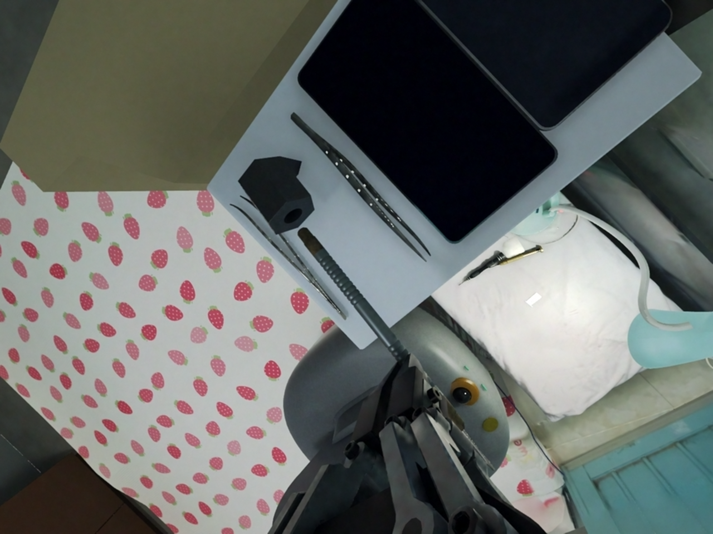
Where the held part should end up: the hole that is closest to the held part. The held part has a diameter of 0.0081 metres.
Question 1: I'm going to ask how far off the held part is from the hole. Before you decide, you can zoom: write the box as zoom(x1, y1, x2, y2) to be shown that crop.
zoom(240, 180, 340, 280)
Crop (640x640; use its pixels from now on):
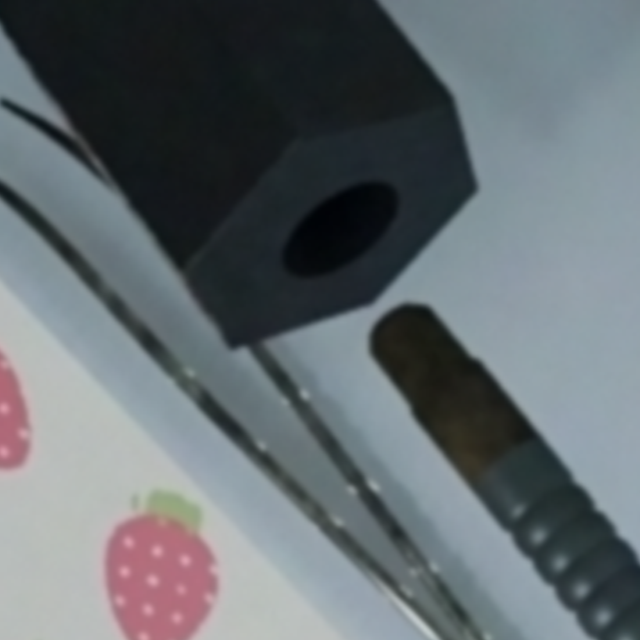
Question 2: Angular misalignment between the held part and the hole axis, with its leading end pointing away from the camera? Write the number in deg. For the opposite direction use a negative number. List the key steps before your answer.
Leading end at (392, 321)
30 mm back along its center line: (590, 566)
If it were straight, that would be at (579, 568)
The difference has a component of 5.8 px away from the camera
At about 3.05 px/mm, that's 5.8 / 3.05 = 1.9 mm
Its rear end leans asin(1.9 / 30) = 4° that way, so its leading end points toward the camera
Answer: -4
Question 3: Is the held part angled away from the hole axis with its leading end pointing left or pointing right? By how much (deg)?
left, 2 degrees
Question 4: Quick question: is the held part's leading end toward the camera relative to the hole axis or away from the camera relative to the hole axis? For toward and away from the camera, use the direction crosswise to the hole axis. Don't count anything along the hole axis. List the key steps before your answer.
Leading end at (392, 321), hole at (341, 230)
Gap along the axis ≈ 13.9 mm
Pushed straight in, it lands at (310, 213)
Its miss has a component of 32.0 px toward the camera
Scale that way ≈ 5.15 px/mm
Offset = 32.0 / 5.15 = 6.2 mm
Answer: toward
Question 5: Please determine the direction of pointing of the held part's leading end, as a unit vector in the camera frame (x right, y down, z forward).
[-0.63, -0.76, 0.16]
